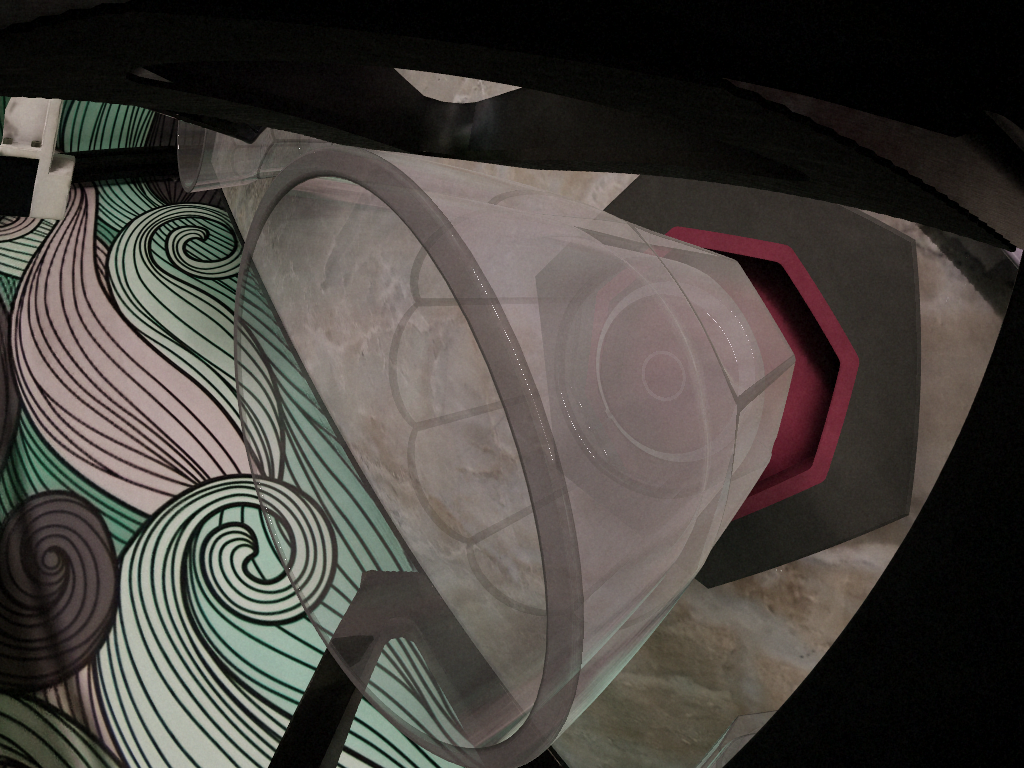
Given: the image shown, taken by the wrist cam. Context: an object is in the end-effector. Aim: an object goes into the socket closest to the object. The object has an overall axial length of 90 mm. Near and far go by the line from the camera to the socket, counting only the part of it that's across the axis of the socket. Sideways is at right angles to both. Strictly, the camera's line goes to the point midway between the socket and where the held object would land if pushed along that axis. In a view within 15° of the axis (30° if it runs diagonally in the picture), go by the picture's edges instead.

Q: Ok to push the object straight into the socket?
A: No. Tilt the object's tail end 2 deg down in the image, pivoting on its leading end. Shift the object 5 mm down in the image and 6 mm toward the camera. Then slide it straight in.
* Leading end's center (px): (670, 373)
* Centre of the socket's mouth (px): (707, 379)
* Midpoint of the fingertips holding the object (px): (405, 402)
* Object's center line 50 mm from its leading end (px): (535, 418)
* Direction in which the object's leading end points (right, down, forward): [0.71, -0.17, 0.68]
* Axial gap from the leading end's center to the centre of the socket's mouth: 7 mm
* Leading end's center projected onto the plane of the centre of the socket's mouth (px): (681, 369)
